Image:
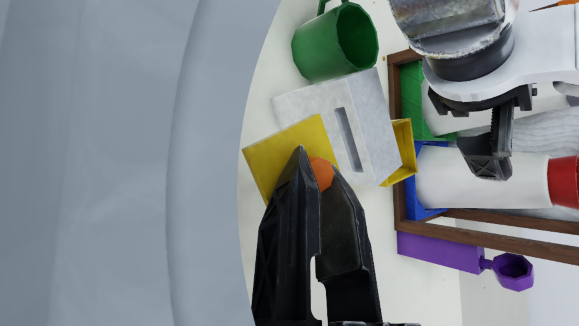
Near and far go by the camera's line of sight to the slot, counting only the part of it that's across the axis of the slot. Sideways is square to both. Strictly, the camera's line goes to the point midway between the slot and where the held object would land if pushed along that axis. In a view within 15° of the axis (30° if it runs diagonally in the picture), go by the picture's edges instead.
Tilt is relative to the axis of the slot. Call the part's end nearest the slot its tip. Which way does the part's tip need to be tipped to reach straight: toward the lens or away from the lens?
Away from the lens, by 11°.

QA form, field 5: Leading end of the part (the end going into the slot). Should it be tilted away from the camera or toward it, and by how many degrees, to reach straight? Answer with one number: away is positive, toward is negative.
11°

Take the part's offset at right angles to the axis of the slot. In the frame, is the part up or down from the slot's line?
It's up from the line in the frame.

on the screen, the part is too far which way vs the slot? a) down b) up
b

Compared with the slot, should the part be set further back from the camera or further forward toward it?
Further back

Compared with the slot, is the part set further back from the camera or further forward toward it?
Further forward

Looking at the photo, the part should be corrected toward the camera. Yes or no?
No
